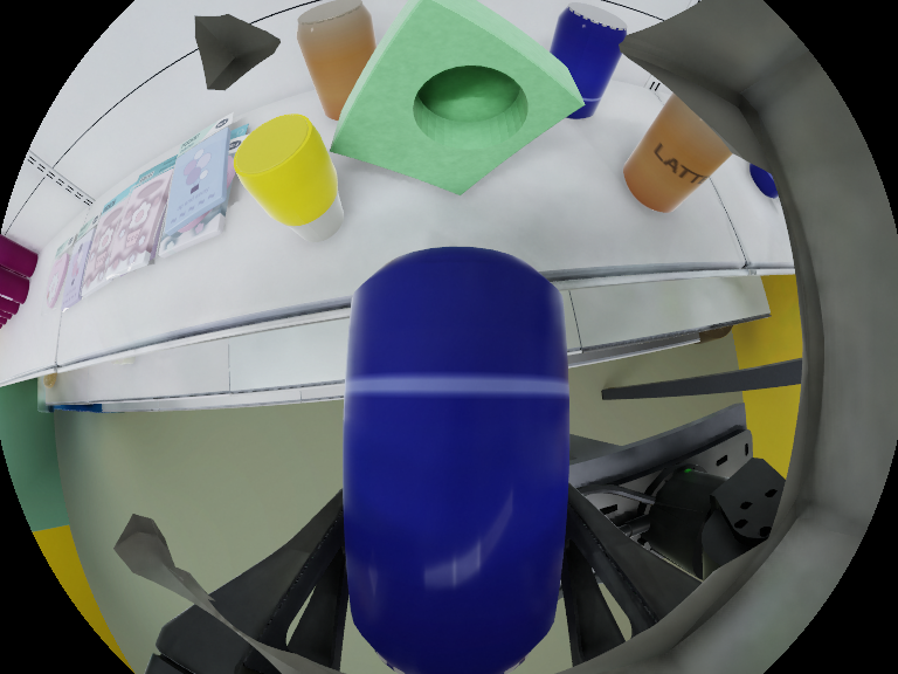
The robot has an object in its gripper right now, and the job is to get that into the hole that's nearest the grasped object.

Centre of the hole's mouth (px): x=470, y=111
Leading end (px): x=457, y=286
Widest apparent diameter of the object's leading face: 171 px
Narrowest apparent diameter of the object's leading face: 68 px
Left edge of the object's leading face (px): x=375, y=288
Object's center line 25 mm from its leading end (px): x=457, y=364
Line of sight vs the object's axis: 68°
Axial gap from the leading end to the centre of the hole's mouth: 119 mm
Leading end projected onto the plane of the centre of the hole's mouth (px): x=452, y=76
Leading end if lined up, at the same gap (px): x=483, y=308
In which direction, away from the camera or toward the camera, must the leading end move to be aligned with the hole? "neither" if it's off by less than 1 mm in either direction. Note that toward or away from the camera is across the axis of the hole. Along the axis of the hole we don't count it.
Away
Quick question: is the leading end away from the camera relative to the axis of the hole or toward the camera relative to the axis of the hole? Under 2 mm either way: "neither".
Toward
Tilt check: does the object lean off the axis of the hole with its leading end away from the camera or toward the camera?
Away
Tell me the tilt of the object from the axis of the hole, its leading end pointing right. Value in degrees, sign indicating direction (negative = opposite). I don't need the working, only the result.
1
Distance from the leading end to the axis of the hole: 27 mm
